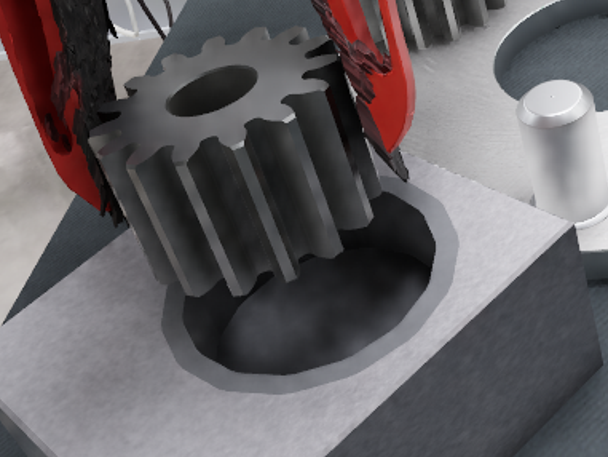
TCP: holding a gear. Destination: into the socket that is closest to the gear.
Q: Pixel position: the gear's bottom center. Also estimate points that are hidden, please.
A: (263, 218)
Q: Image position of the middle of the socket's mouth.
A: (306, 273)
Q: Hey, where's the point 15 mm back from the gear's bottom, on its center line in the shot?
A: (233, 145)
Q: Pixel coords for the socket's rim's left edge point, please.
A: (184, 327)
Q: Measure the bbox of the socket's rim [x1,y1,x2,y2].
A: [184, 187, 435, 374]
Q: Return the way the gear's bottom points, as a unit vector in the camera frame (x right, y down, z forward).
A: [0.29, 0.78, 0.55]
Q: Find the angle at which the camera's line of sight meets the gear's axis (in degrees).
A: 59
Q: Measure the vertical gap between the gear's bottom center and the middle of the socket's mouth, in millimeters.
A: 6.3
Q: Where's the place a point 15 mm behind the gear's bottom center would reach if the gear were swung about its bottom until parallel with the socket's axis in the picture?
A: (233, 151)
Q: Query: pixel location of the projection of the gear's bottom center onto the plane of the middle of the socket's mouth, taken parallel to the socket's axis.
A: (275, 245)
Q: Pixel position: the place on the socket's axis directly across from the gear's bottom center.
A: (294, 246)
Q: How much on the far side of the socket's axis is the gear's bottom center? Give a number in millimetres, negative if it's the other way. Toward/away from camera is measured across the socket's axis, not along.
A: 10.5
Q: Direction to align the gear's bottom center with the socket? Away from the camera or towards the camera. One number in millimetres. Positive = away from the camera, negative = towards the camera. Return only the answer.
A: -10.5
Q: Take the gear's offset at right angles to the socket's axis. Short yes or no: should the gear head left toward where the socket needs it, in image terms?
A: No
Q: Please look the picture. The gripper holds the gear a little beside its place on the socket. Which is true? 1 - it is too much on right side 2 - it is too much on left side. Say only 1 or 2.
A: 2
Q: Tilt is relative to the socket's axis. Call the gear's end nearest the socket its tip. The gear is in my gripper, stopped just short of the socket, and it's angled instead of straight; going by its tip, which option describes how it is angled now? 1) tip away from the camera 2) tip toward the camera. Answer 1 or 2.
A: 2
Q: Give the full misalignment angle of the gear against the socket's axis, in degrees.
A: 6
